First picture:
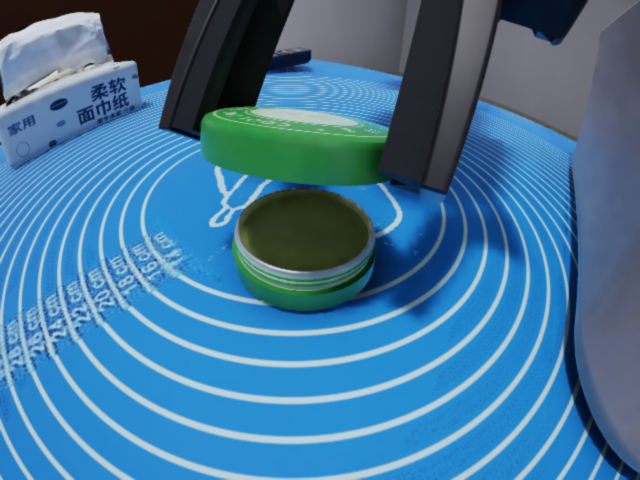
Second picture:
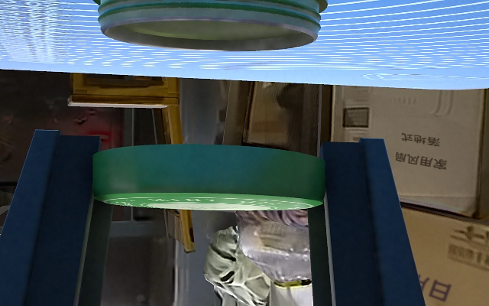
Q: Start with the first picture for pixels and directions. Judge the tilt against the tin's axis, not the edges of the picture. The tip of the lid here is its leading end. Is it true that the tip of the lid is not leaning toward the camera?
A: No
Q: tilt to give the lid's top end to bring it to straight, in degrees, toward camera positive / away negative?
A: +11°
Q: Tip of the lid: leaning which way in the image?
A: Left
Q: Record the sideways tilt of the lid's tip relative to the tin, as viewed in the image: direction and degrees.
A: Left, 5°
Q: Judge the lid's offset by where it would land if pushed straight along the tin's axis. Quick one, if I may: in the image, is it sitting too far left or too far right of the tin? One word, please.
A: left
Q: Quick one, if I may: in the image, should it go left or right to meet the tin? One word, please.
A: right
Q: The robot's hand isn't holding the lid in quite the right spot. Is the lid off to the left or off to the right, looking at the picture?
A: It's off to the left.
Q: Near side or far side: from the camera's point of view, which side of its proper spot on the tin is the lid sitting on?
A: Near side
